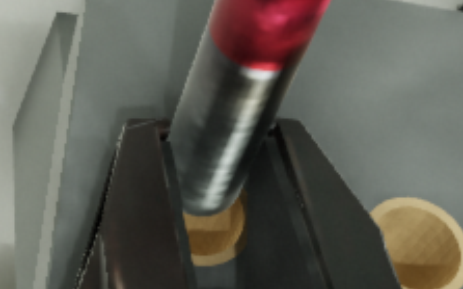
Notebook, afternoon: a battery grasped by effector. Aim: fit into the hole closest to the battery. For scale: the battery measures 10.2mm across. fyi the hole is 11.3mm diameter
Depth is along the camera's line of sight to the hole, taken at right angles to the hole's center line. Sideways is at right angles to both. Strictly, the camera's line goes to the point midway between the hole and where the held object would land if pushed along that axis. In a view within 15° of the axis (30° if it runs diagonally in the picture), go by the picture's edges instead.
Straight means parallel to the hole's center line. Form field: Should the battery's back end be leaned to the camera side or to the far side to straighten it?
The back end should be leaned 4° to the camera side.
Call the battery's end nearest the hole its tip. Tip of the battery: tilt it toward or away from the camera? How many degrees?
Away, 4°
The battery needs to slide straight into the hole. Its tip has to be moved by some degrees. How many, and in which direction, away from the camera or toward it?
4 degrees, away from the camera.
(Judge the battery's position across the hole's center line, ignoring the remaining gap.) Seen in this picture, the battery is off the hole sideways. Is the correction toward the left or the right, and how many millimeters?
Toward the right, 1.8 mm
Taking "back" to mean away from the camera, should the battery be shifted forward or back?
forward
